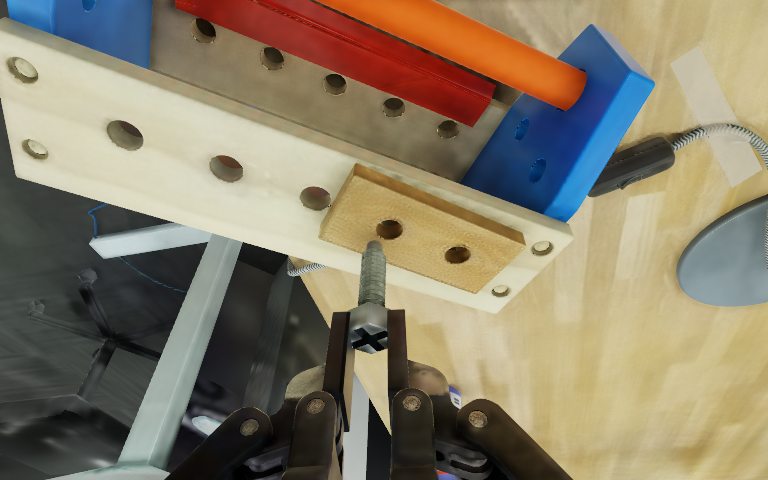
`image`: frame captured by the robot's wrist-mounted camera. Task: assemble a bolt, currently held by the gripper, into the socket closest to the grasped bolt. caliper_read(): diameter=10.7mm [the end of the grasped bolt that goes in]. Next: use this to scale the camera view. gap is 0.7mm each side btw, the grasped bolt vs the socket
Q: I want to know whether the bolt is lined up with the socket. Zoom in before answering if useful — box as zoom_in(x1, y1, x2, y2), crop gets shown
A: zoom_in(300, 190, 440, 330)
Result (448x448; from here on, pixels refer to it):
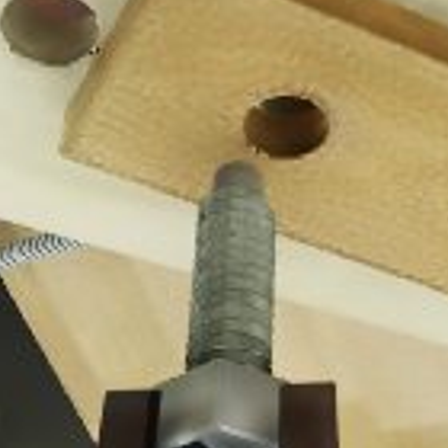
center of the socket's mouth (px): (286, 129)
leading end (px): (238, 178)
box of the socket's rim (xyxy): [243, 97, 329, 159]
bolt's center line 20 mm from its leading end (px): (233, 281)
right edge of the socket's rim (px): (329, 130)
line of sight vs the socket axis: 44 degrees
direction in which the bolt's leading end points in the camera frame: [0.02, -0.67, 0.74]
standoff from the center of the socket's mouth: 0.0045 m
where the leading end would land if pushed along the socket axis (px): (239, 156)
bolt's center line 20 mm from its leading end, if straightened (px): (233, 286)

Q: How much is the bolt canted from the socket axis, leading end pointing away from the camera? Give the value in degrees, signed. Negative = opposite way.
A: 3

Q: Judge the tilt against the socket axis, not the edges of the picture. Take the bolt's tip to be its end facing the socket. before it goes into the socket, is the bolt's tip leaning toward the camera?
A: no

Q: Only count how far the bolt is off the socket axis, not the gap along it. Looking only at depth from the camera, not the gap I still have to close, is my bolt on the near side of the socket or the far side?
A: It's on the far side.
